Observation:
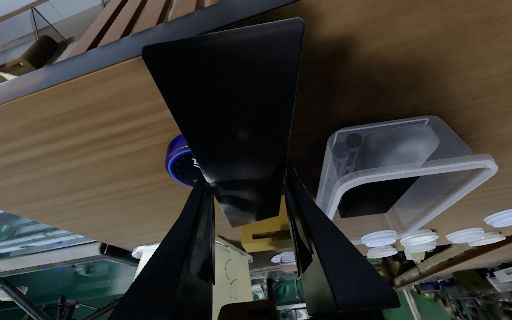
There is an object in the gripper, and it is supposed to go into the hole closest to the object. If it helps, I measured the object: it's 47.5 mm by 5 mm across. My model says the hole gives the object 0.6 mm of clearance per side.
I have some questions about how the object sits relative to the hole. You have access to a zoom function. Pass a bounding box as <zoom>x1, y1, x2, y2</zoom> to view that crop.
<zoom>170, 90, 360, 280</zoom>
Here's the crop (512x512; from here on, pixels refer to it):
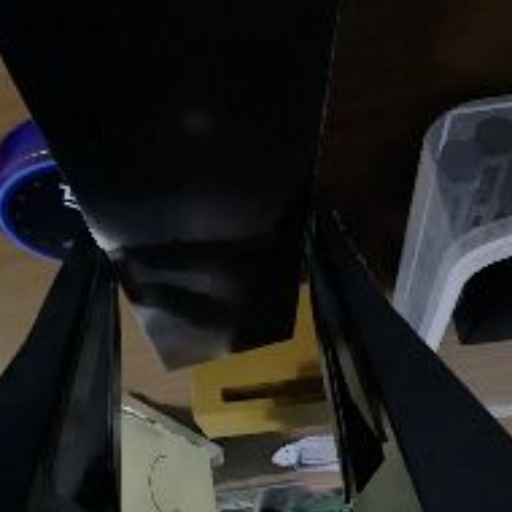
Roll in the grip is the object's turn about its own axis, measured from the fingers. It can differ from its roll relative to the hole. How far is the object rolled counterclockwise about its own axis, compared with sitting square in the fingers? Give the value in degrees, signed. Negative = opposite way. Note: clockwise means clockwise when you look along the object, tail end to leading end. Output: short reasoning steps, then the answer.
Across its leading end, its midline runs from (164, 367) to (292, 333)
Square in the fingers, that would run from (162, 356) to (294, 344)
So it's rolled about 10° counterclockwise
Answer: 10
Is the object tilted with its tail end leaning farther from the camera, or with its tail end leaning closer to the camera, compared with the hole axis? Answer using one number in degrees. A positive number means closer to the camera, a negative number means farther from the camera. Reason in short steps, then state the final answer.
If it were straight, the object would be seen about 22° from end-on
It's seen about 17° from end-on
Its tail end leans 22 - 17 = 5° closer to the camera, so its leading end points farther from the camera
Answer: 5
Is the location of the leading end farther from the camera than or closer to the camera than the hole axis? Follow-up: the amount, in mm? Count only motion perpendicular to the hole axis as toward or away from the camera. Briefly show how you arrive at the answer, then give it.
Leading end at (228, 350), hole at (284, 388)
Gap along the axis ≈ 26.1 mm
Pushed straight in, it lands at (238, 373)
Its miss has a component of 27.7 px farther from the camera
Scale that way ≈ 2.57 px/mm
Offset = 27.7 / 2.57 = 10.8 mm
Answer: 10.8 mm farther
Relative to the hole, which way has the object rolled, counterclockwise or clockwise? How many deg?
10° counterclockwise
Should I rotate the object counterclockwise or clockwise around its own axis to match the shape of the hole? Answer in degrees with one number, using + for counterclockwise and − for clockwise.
-10
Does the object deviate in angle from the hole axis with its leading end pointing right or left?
Left
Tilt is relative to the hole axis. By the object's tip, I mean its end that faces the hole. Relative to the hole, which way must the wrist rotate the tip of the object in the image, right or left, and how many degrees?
Right, 4 degrees
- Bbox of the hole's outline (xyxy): [220, 372, 349, 403]
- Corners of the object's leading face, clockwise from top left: (162, 360), (290, 326), (294, 339), (165, 374)
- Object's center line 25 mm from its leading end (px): (225, 327)
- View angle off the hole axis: 17°
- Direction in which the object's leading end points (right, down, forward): [0.04, 0.52, 0.85]
